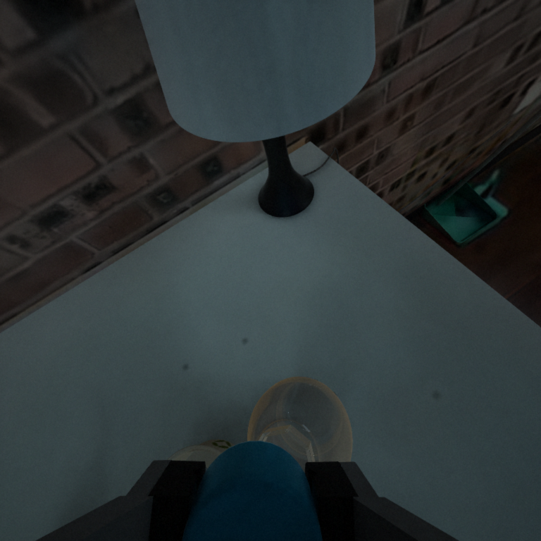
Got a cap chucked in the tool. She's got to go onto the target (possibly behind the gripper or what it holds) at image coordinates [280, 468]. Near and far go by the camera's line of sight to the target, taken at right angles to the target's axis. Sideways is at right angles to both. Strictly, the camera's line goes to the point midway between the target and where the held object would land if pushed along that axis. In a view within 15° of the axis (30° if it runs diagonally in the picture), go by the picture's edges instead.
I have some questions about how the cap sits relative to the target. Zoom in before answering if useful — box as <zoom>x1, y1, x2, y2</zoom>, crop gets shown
<zoom>150, 321, 370, 541</zoom>
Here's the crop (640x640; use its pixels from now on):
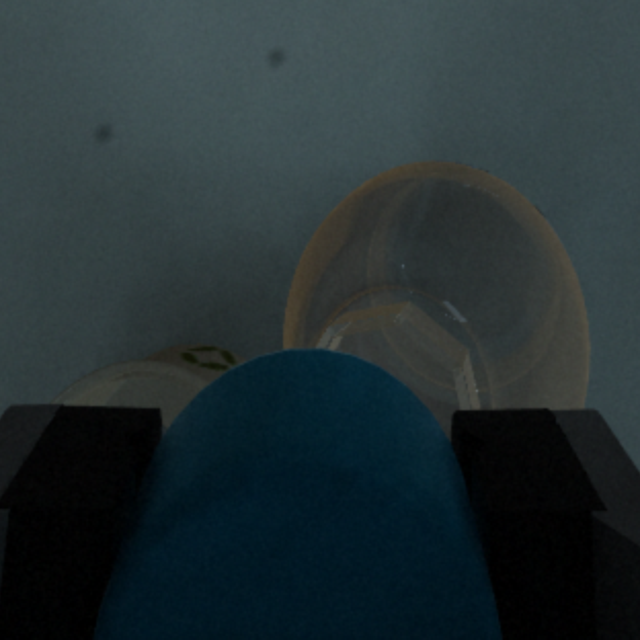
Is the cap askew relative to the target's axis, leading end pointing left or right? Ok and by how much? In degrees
22° left
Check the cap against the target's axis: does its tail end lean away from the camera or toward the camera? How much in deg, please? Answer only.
8° away
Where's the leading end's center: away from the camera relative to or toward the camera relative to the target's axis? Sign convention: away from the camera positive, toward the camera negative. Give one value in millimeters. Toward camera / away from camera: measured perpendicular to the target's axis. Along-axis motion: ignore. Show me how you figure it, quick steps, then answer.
Leading end at [303, 518], target at [380, 430]
Gap along the axis ≈ 26.4 mm
Pushed straight on, it lands at [357, 429]
Its miss has a component of 15.9 px away from the camera
Scale that way ≈ 8.95 px/mm
Offset = 15.9 / 8.95 = 1.8 mm
Final answer: 1.8
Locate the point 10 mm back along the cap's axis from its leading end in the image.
[299, 622]
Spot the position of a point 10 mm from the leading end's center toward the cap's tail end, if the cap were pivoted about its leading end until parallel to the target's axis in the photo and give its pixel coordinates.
[271, 571]
